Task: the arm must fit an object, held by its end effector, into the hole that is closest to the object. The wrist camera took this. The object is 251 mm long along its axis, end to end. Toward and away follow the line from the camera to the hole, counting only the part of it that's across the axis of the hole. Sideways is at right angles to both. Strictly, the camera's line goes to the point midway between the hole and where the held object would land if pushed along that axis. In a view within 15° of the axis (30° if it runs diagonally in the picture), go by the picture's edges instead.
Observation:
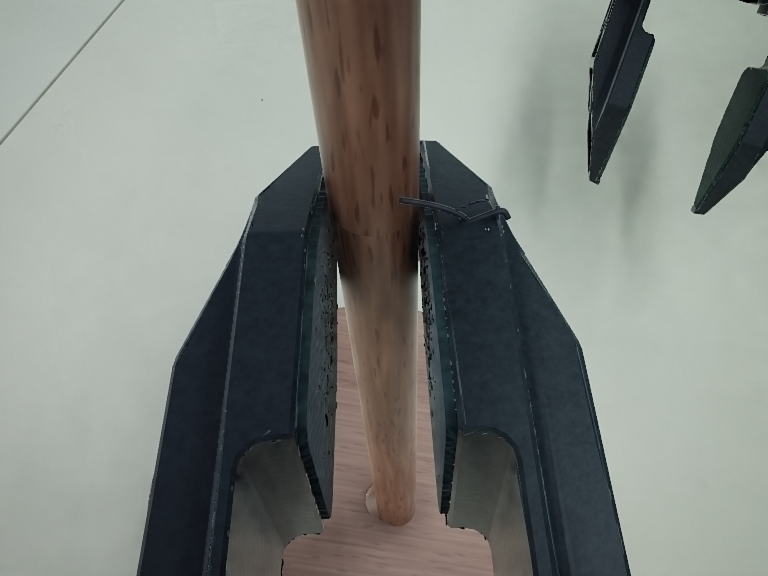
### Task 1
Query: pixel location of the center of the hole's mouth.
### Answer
(385, 499)
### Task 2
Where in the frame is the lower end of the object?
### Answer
(396, 507)
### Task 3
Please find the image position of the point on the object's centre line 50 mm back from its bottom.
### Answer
(392, 454)
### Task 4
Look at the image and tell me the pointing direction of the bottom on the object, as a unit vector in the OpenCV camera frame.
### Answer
[0.03, 0.52, 0.85]
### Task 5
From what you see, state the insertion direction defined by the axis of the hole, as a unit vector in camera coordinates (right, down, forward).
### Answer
[-0.13, 0.54, 0.83]
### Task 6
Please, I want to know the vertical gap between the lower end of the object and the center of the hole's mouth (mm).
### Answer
3.8 mm
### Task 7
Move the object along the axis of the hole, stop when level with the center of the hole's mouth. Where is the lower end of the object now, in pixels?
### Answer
(394, 510)
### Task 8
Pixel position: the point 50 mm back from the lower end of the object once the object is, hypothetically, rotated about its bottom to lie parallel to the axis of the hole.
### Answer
(424, 449)
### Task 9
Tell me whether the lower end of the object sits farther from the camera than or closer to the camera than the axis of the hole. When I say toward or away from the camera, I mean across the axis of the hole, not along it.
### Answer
Closer
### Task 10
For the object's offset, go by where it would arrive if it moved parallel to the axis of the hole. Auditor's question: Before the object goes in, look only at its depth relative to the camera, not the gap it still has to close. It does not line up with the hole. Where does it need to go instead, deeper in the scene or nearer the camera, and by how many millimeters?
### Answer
Deeper in the scene, 1.8 mm
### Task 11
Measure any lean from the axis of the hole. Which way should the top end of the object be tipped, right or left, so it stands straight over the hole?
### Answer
It should be tipped right.
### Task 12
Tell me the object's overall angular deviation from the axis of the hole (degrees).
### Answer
9.4°
